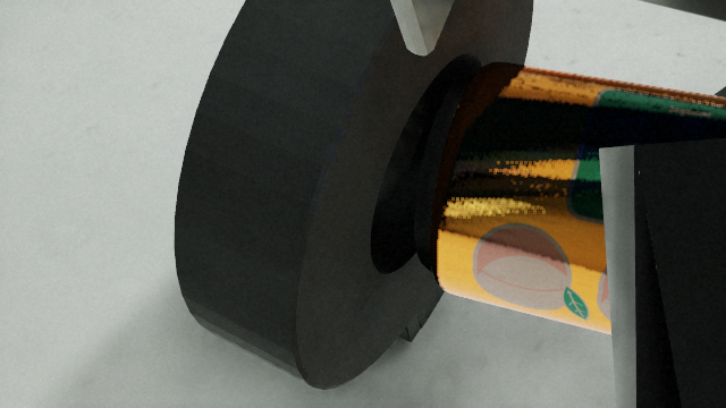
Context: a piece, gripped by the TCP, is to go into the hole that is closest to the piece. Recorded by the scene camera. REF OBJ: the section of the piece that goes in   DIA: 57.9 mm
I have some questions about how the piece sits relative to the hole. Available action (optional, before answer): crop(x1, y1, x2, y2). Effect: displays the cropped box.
crop(240, 0, 640, 400)
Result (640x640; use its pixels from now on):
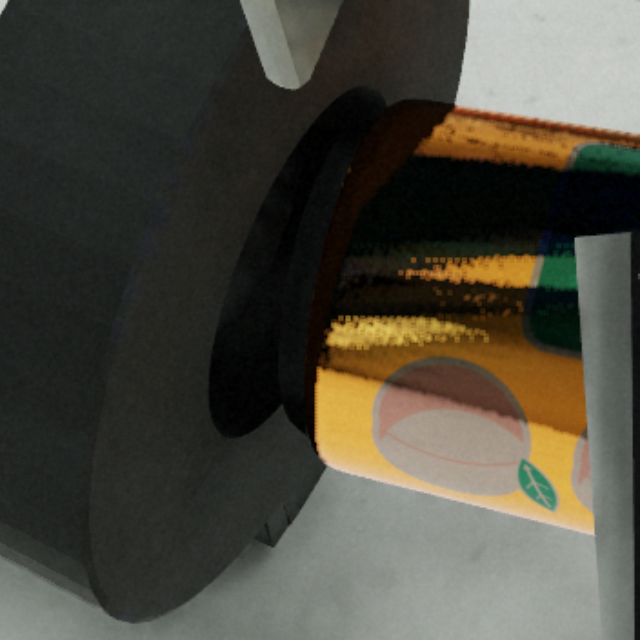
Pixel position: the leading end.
(332, 276)
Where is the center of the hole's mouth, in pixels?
(304, 265)
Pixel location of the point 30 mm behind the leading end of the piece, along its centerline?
(523, 316)
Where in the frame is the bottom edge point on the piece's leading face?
(296, 429)
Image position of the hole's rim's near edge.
(245, 241)
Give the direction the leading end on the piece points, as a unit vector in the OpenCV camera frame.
[-0.91, -0.21, 0.35]
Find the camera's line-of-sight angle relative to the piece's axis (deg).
74°
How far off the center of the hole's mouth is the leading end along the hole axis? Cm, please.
0.45 cm
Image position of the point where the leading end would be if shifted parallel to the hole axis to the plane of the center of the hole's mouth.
(306, 265)
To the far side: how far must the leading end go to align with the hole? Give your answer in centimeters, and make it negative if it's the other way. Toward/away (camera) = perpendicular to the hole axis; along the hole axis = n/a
-0.11
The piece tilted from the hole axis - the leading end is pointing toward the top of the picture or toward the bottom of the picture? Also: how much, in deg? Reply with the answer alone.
down, 10°
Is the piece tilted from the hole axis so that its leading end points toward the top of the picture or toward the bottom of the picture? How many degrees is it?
down, 10°
